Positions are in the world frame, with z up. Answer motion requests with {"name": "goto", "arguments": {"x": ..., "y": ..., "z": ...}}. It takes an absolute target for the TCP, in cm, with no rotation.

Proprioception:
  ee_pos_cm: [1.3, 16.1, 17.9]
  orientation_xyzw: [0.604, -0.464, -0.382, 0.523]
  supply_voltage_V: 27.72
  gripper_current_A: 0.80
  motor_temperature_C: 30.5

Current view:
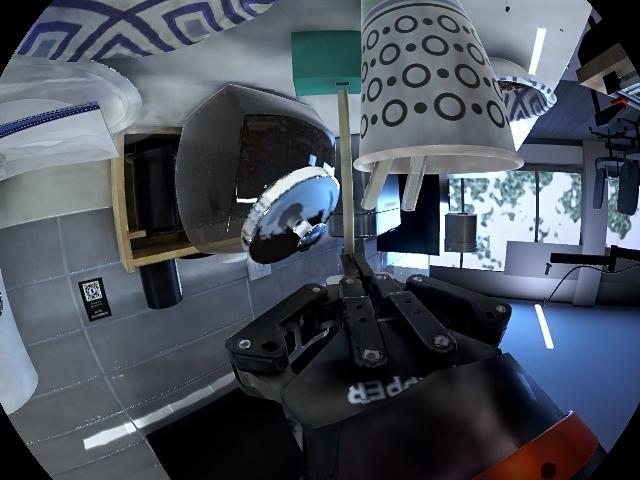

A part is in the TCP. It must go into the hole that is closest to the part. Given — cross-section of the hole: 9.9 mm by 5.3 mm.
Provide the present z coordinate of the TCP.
17.9 cm
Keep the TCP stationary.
{"name": "goto", "arguments": {"x": 1.3, "y": 16.1, "z": 17.9}}
